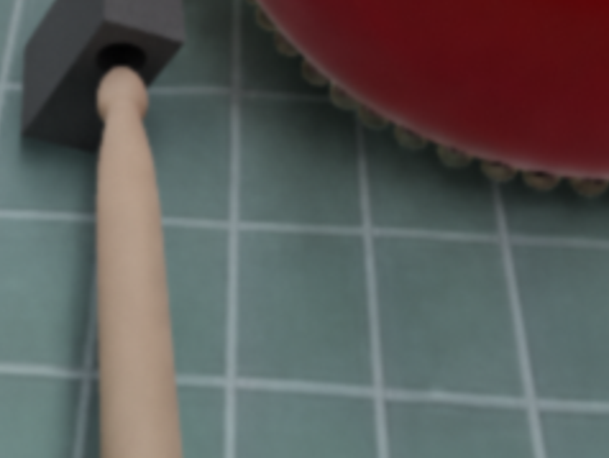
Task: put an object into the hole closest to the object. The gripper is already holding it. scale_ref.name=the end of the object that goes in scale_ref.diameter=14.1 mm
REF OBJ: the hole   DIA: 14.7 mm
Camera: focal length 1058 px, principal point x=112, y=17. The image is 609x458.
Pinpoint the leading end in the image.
x=121, y=75
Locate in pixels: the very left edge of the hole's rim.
x=95, y=59
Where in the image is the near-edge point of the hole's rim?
x=120, y=42
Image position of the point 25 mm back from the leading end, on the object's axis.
x=123, y=131
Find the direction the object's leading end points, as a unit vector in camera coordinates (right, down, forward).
[-0.03, -0.55, 0.83]
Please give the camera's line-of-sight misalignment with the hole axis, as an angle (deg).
52
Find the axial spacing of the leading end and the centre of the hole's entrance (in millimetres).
2
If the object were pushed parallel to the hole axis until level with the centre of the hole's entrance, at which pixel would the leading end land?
x=120, y=69
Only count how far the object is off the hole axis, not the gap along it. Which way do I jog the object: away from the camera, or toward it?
toward
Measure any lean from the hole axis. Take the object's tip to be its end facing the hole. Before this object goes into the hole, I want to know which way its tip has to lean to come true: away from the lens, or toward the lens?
Toward the lens
